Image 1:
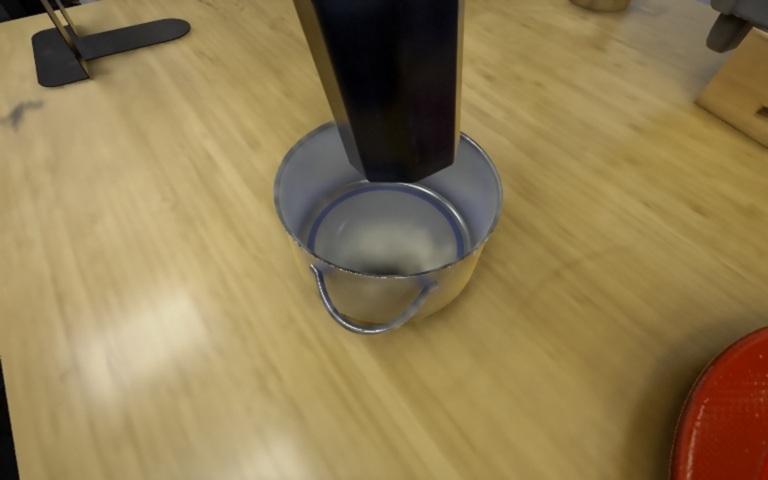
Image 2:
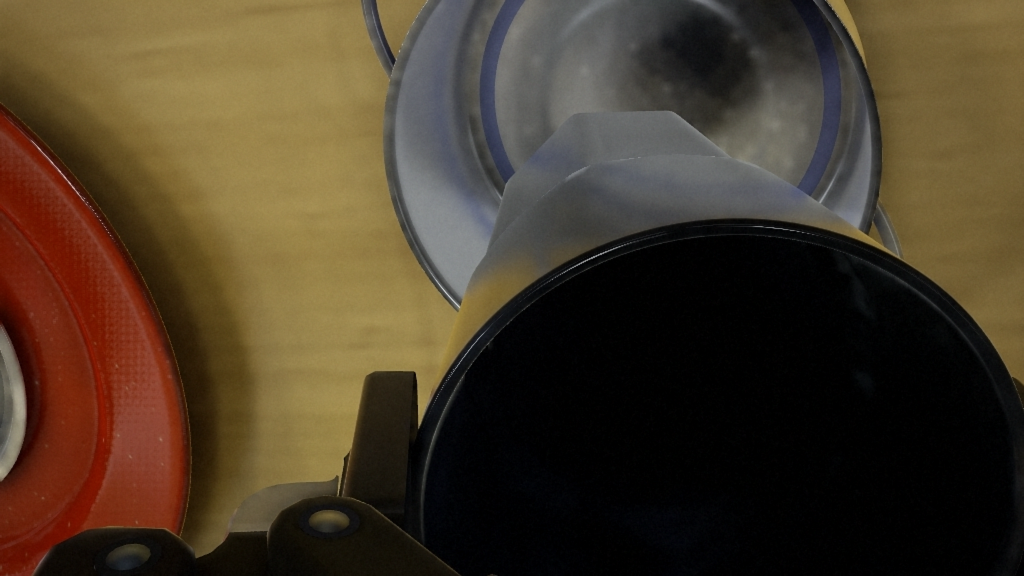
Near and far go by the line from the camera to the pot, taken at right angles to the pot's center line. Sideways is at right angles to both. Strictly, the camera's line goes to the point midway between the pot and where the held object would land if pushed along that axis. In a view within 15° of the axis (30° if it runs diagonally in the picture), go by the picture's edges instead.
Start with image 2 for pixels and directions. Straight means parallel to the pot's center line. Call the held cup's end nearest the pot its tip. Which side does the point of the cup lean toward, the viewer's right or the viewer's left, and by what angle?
The viewer's left, 11°
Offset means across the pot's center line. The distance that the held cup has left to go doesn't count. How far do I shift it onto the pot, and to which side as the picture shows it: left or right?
7 mm to the left
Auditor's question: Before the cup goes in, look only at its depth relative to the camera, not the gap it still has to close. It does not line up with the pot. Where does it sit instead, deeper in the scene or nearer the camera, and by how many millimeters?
Deeper in the scene, 8 mm
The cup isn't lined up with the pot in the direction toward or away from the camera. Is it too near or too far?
Too far
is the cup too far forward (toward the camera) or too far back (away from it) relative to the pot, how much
too far back, 8 mm
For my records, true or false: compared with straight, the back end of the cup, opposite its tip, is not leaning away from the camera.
True
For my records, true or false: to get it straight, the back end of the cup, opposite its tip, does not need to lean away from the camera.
False
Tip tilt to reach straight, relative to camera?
10° toward the camera.
